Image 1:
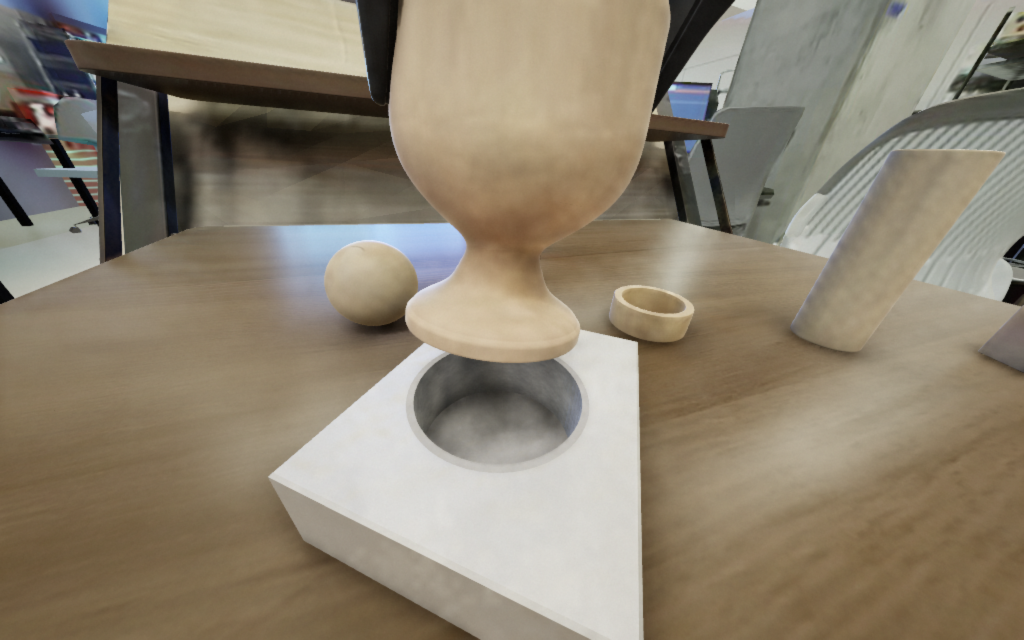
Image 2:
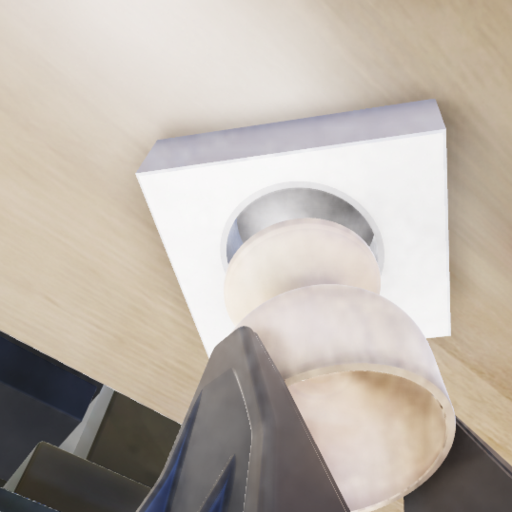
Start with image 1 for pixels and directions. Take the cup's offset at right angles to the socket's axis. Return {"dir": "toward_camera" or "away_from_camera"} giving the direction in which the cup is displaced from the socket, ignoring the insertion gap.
{"dir": "away_from_camera"}

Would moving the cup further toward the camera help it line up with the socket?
Yes

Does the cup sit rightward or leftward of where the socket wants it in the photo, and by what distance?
Leftward, 1.9 mm

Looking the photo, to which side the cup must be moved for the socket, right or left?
Right

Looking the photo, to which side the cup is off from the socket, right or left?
Left

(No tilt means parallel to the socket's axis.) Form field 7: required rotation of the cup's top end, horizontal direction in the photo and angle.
Left, 5°

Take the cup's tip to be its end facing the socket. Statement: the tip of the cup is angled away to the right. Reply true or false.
false

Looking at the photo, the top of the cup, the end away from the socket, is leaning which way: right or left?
right

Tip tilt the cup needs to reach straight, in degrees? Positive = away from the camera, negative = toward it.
+9°

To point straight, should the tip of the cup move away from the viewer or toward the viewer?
away

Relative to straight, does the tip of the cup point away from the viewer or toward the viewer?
toward
